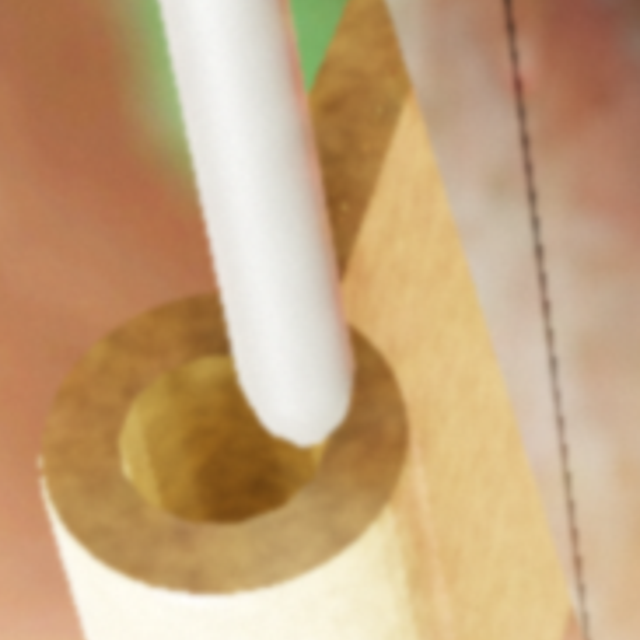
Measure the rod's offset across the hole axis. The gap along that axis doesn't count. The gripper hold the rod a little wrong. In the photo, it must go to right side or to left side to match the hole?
Left side
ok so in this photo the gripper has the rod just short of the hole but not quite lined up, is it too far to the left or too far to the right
too far to the right
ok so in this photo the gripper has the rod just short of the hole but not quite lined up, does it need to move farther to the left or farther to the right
farther to the left
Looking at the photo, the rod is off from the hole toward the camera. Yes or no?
Yes
